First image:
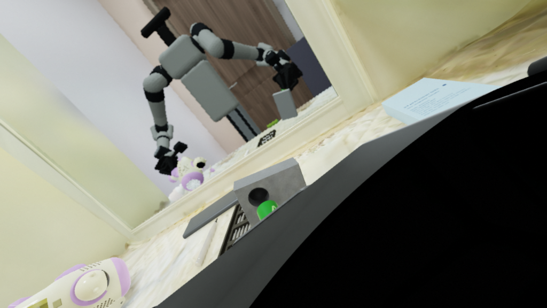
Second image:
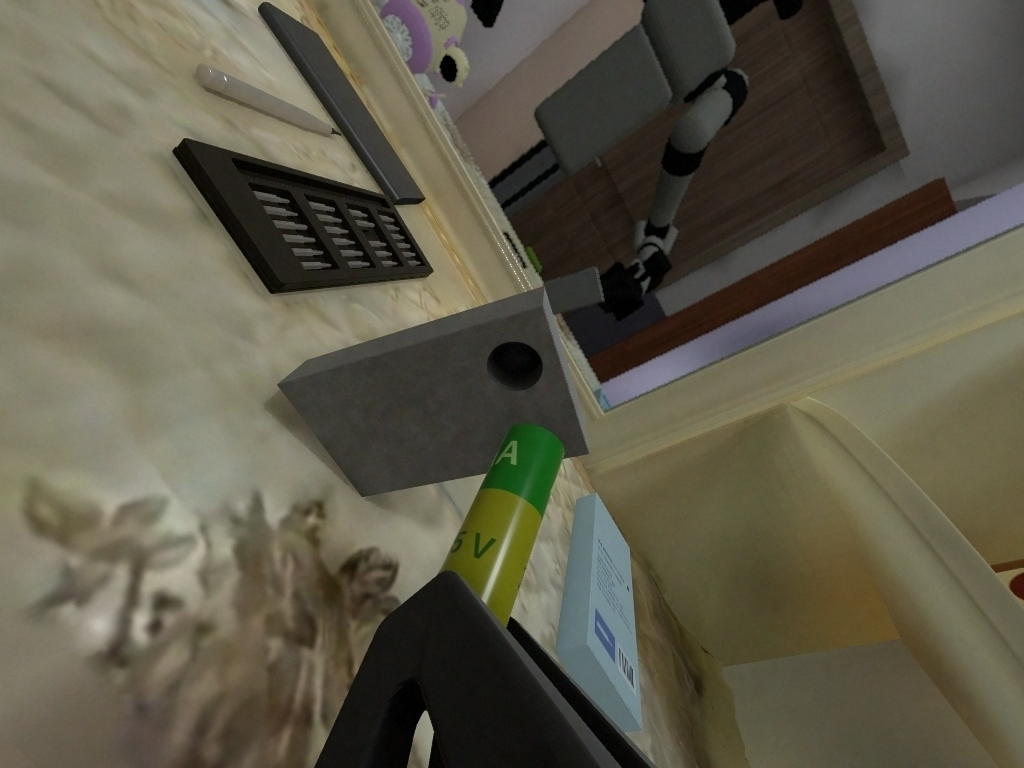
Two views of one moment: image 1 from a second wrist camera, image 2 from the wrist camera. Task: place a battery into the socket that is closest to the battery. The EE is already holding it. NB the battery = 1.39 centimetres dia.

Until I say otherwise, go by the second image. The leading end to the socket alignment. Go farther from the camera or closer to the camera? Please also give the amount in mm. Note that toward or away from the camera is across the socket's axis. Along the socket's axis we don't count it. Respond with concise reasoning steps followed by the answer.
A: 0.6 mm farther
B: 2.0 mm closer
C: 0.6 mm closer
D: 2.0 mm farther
The second image: leading end at (536, 439), socket at (514, 367)
The first image: leading end at (266, 207), socket at (258, 197)
Let g be the gap along the axis, d the offset away from the second image's camera, and s the offset to the right in the second image
s ≈ 8.0 mm
In the second image it looks 15.6 mm out along the axis: 0.49 g + 0.87 d - 0.07 s = 15.6
In the first image it looks 3.6 mm across the axis (right is positive): 0.98 d + 0.21 s = 3.6
Solving: g = 29.5 mm, d = 2.0 mm
Answer: B
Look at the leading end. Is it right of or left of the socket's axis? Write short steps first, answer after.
Leading end at (536, 439), socket at (514, 367)
Gap along the axis ≈ 29.8 mm
Pushed straight in, it lands at (540, 376)
Its miss has a component of 26.8 px right
Scale that way ≈ 3.34 px/mm
Offset = 26.8 / 3.34 = 8.0 mm
Answer: Right
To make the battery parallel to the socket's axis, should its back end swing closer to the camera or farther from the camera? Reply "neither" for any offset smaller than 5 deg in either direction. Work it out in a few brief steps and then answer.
If it were straight, the battery would be seen about 40° from end-on
It's seen about 54° from end-on
Its back end leans 54 - 40 = 14° farther from the camera, so its leading end points closer to the camera
Answer: Closer
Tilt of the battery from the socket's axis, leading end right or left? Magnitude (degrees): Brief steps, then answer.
Leading end at (536, 439)
50 mm back along its center line: (427, 705)
If it were straight, that would be at (520, 714)
The difference has a component of 95.7 px left
At about 7.68 px/mm, that's 95.7 / 7.68 = 12.5 mm
Its back end leans asin(12.5 / 50) = 14° that way, so its leading end points right
Answer: Right, 14 deg
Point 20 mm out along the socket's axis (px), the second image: (507, 405)
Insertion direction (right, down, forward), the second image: [0.09, -0.52, 0.85]
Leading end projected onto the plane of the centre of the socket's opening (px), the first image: (261, 187)
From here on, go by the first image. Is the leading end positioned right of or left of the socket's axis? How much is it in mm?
Right, 3.7 mm
